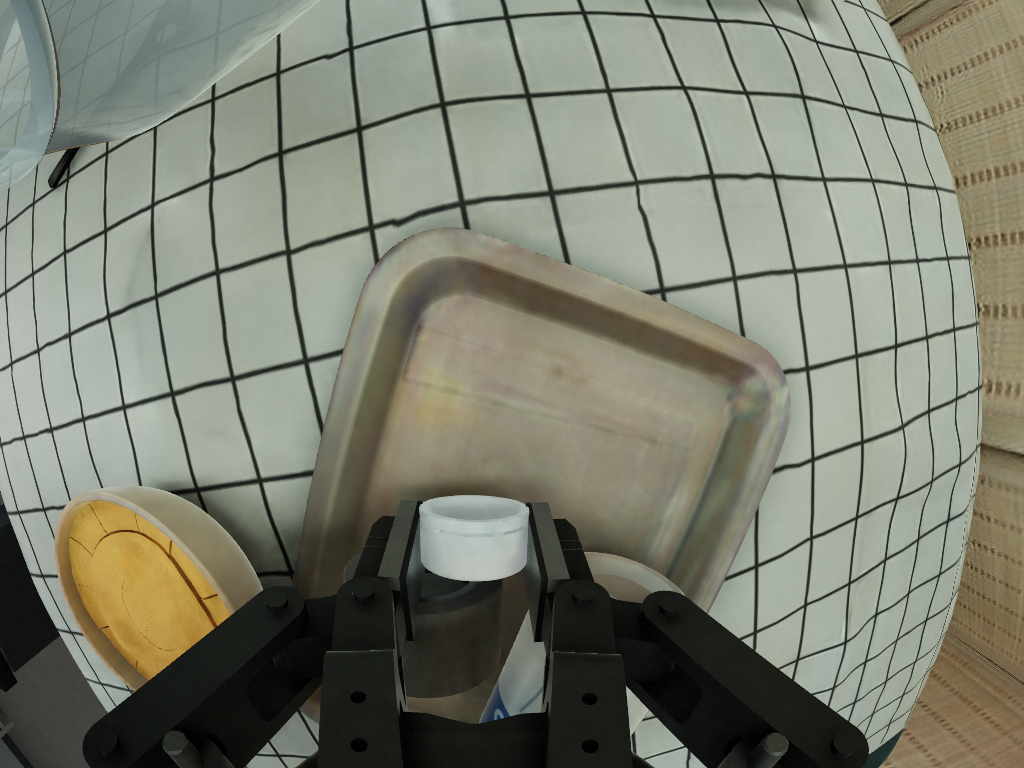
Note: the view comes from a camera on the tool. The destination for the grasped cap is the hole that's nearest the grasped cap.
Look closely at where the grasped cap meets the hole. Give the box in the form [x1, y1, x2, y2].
[290, 400, 650, 760]
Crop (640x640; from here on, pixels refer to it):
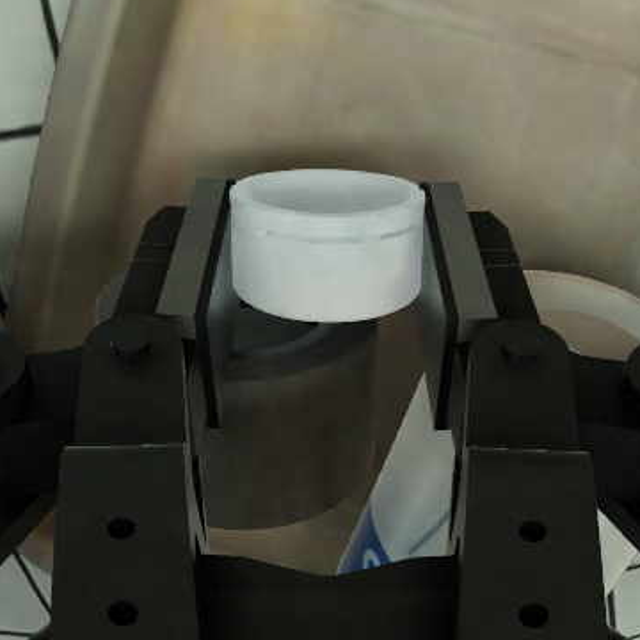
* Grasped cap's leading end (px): (326,288)
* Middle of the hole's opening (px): (236,302)
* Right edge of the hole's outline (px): (327,302)
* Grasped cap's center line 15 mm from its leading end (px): (327,200)
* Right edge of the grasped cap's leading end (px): (419,286)
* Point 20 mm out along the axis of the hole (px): (233,198)
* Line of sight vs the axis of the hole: 60°
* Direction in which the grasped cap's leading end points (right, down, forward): [-0.03, 1.00, -0.03]
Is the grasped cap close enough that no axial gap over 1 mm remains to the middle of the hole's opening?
No
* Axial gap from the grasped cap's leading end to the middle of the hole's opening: 7.4 mm
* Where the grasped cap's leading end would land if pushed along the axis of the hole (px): (326,326)
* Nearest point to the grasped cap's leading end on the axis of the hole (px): (235,265)
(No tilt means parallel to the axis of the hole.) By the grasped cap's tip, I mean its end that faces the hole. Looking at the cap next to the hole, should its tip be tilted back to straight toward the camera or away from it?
Its tip should be tilted back away from the camera.
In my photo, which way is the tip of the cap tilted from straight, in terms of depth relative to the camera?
Toward the camera
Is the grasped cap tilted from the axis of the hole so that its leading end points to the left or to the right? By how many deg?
0°
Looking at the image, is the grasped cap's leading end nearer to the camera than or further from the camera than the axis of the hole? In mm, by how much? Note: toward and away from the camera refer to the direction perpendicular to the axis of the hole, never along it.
Nearer, 8.3 mm
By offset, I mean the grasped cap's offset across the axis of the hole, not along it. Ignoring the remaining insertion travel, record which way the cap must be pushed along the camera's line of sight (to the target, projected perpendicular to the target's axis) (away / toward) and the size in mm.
Away, 8.3 mm
